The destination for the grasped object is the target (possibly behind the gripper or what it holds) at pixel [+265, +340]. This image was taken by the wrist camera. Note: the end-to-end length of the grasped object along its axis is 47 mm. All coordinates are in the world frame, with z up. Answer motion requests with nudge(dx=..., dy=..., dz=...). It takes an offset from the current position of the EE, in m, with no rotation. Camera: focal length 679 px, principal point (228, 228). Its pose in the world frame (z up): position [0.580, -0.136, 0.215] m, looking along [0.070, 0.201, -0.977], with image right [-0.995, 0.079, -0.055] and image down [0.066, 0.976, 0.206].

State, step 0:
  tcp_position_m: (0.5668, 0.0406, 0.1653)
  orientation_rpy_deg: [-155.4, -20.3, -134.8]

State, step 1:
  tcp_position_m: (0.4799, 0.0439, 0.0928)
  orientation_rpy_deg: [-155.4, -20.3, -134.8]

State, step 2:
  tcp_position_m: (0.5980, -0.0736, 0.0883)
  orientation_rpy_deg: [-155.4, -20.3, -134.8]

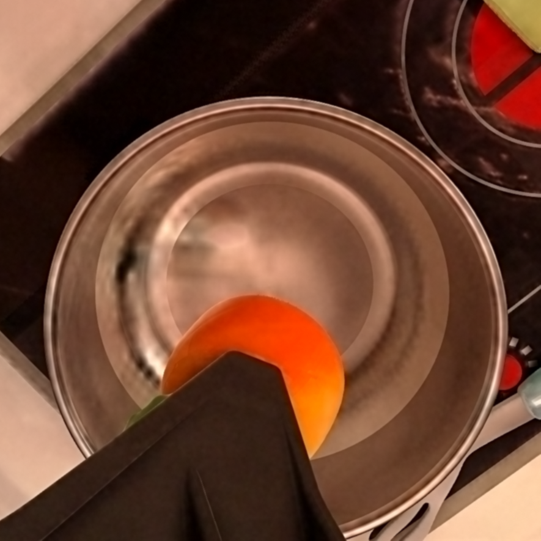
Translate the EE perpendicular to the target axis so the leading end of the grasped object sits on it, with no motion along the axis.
nudge(dx=0.0006, dy=-0.0009, dz=0.0000)
